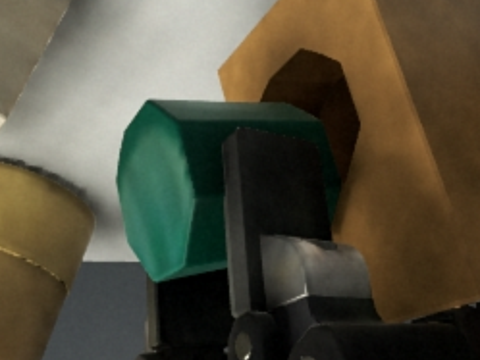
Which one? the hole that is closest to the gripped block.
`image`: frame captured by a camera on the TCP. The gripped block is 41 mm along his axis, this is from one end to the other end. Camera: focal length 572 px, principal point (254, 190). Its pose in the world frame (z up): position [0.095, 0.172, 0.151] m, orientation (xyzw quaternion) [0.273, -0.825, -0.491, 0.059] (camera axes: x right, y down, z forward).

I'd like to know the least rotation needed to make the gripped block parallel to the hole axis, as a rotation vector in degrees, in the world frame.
[0, 1, 0]

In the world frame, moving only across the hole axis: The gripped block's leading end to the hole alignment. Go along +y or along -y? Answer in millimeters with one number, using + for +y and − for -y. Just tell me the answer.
-7

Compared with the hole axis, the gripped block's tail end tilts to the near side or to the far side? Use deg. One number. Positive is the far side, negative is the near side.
0

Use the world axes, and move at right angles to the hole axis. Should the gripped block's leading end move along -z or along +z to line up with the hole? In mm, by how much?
-z, 11 mm

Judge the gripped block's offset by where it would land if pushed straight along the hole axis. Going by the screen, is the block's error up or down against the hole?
The error is down on the screen.

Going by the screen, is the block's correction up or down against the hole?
The correction is up on the screen.

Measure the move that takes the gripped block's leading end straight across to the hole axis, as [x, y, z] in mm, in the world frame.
[5.8, -6.6, -10.8]

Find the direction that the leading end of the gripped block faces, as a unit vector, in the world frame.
[-0.88, 0.00, -0.48]

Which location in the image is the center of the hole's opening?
(301, 129)

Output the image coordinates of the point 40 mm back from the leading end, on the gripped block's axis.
(150, 191)

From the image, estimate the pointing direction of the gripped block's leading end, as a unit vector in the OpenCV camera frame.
[0.82, -0.06, 0.57]

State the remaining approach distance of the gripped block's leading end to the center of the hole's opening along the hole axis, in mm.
3 mm

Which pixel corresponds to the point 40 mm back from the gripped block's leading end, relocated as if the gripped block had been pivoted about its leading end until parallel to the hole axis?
(150, 188)

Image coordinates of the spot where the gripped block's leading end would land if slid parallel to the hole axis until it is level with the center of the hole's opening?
(299, 181)

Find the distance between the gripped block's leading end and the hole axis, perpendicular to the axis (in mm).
14 mm
